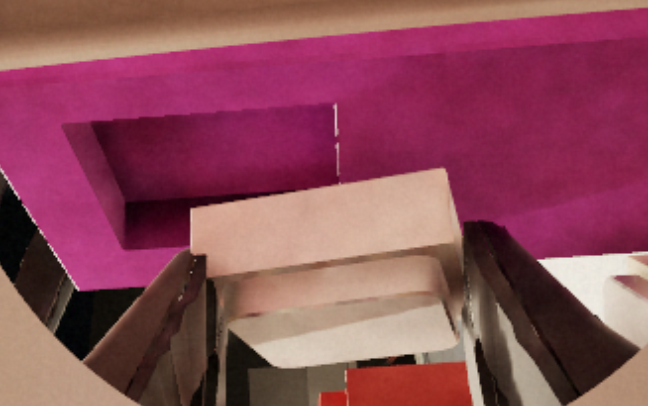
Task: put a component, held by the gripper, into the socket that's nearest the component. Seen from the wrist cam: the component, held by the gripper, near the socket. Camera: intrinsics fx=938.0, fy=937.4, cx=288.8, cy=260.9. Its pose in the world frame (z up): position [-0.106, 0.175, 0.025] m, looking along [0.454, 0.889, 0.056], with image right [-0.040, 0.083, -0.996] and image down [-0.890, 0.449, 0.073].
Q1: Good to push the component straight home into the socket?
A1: No. Swing the component's back end 6° to the near side, pivoting on its leading end. Roll it 11° clockwise, as seen from its back end. Shift the component 16.5 mm left and 4.1 mm to the near side. Then slide it straight in.

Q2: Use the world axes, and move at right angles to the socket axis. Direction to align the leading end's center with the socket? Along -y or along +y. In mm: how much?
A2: 5.3 mm -y

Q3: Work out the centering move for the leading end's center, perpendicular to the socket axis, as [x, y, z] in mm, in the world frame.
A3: [0.0, -5.3, 16.1]

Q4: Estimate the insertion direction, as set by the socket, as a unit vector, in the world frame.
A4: [1.00, 0.00, 0.00]

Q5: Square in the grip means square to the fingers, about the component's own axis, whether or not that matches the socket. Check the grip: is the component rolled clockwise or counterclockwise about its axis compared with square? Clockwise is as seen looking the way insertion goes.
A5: Counterclockwise

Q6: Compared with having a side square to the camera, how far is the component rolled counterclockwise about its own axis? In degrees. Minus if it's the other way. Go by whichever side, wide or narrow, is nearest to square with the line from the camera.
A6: 10

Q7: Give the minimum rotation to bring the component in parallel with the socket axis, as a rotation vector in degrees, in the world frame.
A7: [0, 0, 6]

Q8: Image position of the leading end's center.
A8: (340, 234)

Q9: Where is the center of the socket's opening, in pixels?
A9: (216, 185)

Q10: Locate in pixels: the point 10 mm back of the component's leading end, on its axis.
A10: (346, 304)

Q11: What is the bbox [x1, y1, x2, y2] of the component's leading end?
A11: [189, 166, 467, 285]

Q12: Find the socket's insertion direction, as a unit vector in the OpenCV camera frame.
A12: [-0.04, -0.89, 0.45]

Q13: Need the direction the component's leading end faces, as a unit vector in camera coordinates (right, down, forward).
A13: [-0.05, -0.93, 0.35]

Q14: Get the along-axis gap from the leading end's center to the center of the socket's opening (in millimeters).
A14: 5.9

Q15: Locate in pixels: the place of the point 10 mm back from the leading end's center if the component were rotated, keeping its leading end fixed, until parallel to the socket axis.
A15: (345, 301)

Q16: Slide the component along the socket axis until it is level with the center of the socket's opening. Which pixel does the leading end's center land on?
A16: (337, 196)
